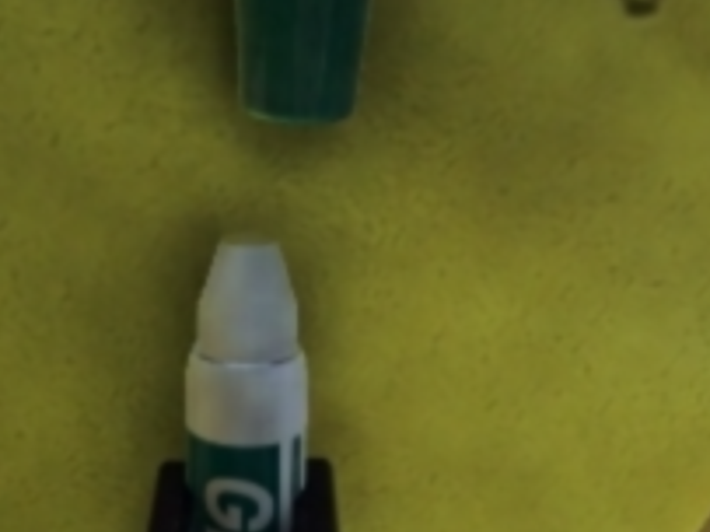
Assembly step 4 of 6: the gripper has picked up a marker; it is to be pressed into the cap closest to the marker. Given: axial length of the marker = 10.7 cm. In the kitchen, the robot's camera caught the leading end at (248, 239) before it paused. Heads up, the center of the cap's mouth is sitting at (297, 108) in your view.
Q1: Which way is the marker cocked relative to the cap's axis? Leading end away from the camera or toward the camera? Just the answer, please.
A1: away

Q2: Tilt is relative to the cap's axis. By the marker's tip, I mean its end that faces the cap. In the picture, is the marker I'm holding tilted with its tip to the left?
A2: Yes

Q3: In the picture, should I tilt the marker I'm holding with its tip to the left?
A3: No
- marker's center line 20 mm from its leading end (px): (246, 371)
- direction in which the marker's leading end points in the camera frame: [0.02, -0.98, -0.21]

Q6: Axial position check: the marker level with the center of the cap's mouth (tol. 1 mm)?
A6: no
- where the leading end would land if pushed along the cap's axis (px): (254, 106)
